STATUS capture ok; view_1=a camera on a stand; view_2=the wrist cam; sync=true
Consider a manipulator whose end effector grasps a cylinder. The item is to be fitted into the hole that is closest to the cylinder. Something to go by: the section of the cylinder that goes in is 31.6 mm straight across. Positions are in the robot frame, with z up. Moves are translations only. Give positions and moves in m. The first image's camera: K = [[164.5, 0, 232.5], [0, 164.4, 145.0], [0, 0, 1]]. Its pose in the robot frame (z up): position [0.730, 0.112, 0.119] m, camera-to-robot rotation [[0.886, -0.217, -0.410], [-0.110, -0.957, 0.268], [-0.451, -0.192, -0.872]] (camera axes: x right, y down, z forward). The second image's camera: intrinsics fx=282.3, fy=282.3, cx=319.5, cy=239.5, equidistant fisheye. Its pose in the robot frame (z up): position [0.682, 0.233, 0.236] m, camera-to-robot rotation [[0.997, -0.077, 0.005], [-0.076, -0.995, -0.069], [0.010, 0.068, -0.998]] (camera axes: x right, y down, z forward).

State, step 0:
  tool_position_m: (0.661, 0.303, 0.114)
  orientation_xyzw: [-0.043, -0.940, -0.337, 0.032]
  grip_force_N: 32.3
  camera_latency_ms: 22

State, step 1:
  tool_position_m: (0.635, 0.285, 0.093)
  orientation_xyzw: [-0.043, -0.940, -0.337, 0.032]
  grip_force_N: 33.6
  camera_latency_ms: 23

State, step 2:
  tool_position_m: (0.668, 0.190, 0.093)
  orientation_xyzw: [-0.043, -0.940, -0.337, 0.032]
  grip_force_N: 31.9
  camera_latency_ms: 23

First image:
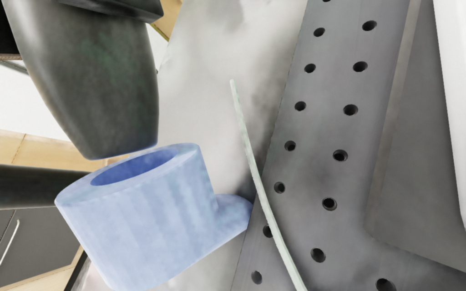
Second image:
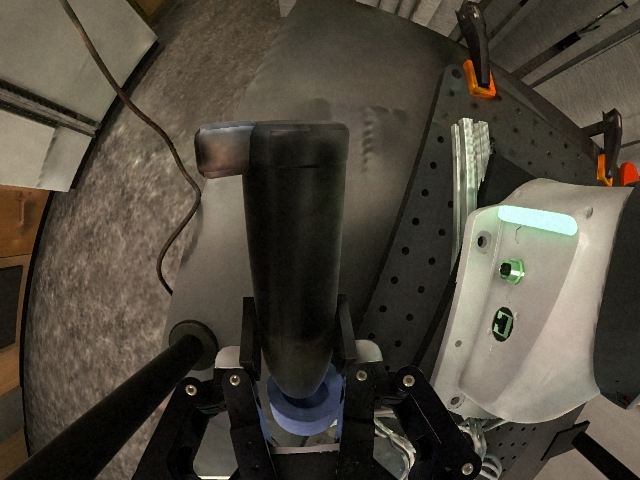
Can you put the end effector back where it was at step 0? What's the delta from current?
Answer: (-0.007, 0.113, 0.021)
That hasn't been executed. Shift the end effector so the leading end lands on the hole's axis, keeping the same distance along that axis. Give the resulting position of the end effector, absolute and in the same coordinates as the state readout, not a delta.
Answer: (0.672, 0.190, 0.092)
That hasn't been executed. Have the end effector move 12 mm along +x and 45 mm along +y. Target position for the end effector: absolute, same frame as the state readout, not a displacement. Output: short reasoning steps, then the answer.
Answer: Now at (0.668, 0.190, 0.093)
Move by (0.012, 0.045, 0.000)
x: 0.668 + 0.012 = 0.680
y: 0.190 + 0.045 = 0.235
z: 0.093 + 0.000 = 0.093
Final answer: (0.680, 0.235, 0.093)
